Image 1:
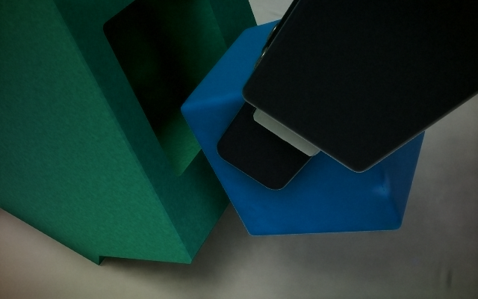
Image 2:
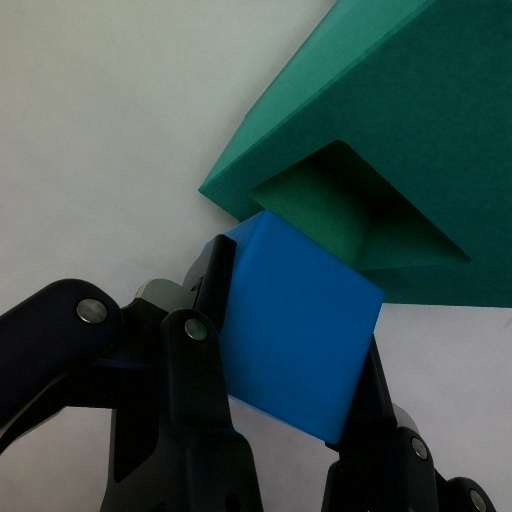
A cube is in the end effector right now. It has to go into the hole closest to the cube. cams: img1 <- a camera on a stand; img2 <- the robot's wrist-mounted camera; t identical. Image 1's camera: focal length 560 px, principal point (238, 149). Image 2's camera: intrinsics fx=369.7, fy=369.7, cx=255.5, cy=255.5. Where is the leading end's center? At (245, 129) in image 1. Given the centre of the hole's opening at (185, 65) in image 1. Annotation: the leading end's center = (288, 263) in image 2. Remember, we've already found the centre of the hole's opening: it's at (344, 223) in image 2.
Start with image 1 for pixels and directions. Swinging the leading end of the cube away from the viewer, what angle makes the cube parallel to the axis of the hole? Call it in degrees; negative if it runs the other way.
-1
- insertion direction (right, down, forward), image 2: [0.46, -0.84, 0.30]
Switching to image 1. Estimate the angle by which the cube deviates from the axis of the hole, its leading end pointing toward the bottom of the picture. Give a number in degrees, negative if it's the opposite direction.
5
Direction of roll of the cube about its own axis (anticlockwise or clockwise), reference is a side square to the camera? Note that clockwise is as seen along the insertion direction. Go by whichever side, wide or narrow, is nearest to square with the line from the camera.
anticlockwise
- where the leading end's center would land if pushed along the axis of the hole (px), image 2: (301, 237)
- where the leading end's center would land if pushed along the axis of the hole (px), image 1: (217, 131)
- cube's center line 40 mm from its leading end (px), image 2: (242, 368)
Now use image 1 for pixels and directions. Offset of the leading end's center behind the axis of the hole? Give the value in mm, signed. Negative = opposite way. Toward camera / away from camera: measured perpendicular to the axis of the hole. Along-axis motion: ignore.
14.4
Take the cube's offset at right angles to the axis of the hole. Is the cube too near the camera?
No
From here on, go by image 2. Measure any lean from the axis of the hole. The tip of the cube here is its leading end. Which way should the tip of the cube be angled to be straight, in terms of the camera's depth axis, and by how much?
Toward the camera, 3°
